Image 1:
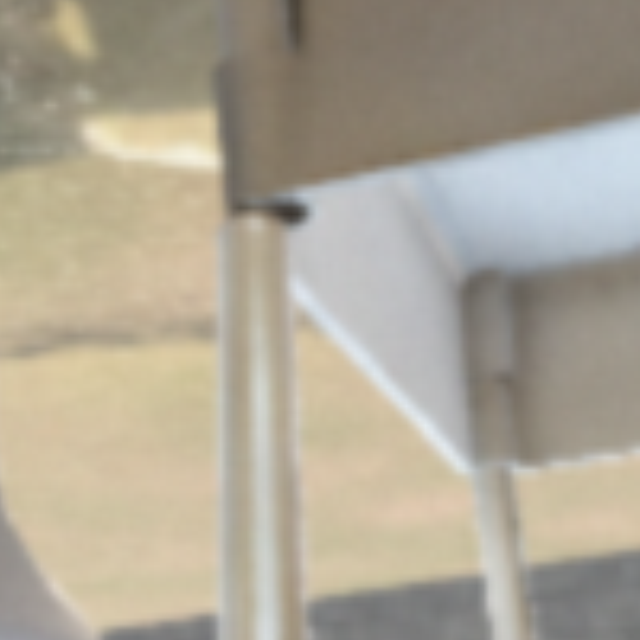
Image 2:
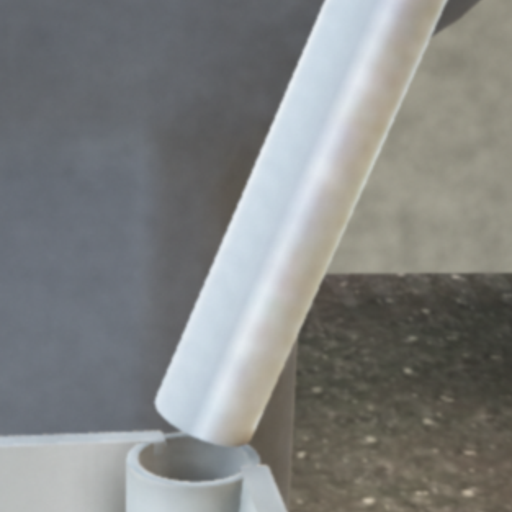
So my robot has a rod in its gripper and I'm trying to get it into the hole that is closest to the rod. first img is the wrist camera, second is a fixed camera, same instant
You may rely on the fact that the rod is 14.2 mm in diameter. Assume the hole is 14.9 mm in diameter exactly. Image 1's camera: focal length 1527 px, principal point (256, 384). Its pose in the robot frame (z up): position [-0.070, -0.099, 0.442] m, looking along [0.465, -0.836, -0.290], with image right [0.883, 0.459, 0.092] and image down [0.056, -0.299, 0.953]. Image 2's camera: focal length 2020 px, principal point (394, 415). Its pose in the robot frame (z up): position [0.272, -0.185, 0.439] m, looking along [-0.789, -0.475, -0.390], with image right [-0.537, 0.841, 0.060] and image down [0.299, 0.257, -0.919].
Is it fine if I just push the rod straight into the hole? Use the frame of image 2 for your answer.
Not yet. Swing the rod's back end 20° left, pivoting on its leading end. Shift the rod 1.1 mm left and 4.0 mm towards the camera. Then push it straight in.
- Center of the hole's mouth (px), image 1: (272, 216)
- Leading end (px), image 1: (253, 235)
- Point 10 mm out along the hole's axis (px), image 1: (277, 263)
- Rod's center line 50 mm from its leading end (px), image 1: (259, 446)
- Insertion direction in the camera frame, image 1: [-0.09, -0.95, 0.29]
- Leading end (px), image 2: (202, 420)
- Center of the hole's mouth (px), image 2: (193, 457)
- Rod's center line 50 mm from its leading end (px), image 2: (345, 92)
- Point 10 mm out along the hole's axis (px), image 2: (195, 390)
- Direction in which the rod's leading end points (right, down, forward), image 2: [-0.40, 0.86, 0.32]
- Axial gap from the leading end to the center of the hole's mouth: 3.8 mm
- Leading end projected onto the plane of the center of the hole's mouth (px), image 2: (201, 446)
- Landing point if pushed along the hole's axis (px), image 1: (251, 217)

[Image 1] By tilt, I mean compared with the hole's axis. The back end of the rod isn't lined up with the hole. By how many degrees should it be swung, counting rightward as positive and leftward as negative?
+3°

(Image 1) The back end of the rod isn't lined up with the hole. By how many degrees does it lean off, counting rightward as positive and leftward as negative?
-3°
